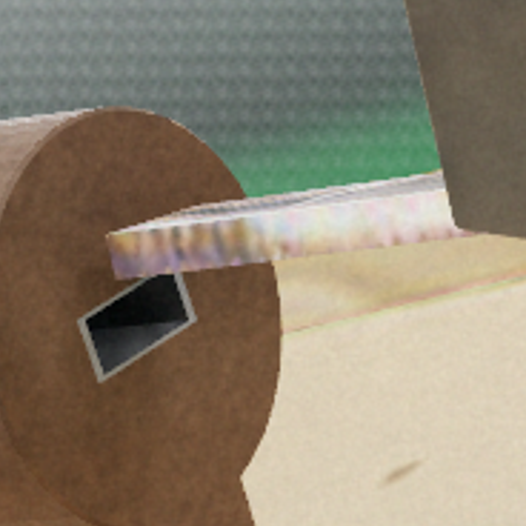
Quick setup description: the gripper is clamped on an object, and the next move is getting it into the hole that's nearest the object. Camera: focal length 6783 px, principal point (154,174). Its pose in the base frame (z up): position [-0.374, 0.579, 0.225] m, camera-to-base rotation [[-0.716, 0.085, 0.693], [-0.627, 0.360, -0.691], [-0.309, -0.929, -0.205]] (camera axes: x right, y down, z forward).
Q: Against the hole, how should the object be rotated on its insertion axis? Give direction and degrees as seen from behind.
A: Anticlockwise 10°
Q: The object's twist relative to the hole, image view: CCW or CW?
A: CW
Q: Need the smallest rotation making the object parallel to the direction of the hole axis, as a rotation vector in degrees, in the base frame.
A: [0, -1, 0]
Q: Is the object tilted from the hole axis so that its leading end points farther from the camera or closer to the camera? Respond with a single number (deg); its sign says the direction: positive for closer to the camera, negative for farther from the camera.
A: -1
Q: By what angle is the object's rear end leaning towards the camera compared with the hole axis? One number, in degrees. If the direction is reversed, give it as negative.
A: 1
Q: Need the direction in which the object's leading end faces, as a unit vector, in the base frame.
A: [1.00, -0.01, -0.02]
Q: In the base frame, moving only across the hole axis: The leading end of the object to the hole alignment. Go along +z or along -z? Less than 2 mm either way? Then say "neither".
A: -z
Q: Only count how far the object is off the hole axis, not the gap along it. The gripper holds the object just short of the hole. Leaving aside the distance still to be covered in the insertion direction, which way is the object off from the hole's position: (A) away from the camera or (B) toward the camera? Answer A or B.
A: B
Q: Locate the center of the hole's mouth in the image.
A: (137,320)
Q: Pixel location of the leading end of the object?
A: (151,243)
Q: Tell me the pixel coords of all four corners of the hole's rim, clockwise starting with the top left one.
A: (84,320), (170,265), (189,320), (104,375)
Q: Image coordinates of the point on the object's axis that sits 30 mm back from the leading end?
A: (373,214)
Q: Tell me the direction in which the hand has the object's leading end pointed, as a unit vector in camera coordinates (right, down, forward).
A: [-0.71, 0.10, 0.70]
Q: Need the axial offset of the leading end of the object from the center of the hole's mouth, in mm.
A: 4 mm
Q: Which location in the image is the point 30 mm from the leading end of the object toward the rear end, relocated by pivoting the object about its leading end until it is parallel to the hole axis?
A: (376,218)
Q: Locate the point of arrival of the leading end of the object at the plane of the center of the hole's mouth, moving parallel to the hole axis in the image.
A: (124,246)
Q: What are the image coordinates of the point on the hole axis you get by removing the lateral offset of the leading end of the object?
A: (164,317)
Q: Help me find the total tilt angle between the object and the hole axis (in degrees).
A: 1°
